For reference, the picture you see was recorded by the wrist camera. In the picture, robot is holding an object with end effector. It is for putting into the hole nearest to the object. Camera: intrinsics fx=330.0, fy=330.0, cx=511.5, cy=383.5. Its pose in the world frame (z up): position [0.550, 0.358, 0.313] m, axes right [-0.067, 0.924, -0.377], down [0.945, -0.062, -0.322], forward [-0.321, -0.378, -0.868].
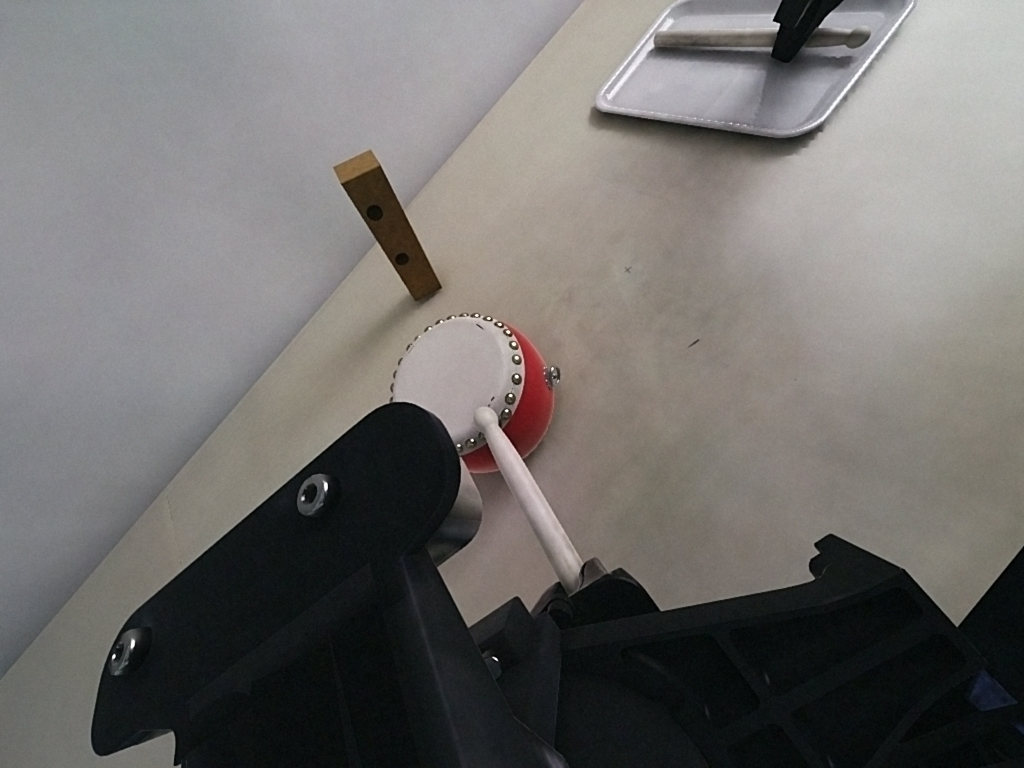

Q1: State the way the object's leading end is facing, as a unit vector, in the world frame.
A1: [-0.81, -0.58, -0.02]
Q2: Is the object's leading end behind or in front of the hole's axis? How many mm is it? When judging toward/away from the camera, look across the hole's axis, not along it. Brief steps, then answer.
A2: Leading end at [479, 409], hole at [374, 213]
Gap along the axis ≈ 256.1 mm
Pushed straight in, it lands at [374, 213]
Its miss has a component of 0.1 px toward the viewer
Scale that way ≈ 1.03 px/mm
Offset = 0.1 / 1.03 = 0.1 mm
=> In front, 0.1 mm
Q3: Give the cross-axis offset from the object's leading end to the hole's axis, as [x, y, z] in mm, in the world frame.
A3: [0.0, 0.0, -0.1]
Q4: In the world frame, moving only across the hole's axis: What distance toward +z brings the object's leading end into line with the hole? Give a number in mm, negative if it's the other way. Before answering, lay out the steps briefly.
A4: Move to the right ≈ 0.0 mm, along [-0.54, 0.79, -0.28]
Move away from the viewer ≈ 0.1 mm, along [0.16, -0.24, -0.96]
z: 0.0 × -0.28 + 0.1 × -0.96 = -0.1 mm
=> -0.1
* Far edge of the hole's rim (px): [378, 220]
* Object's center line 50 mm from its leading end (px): [516, 475]
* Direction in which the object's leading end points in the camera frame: [-0.48, -0.72, 0.50]
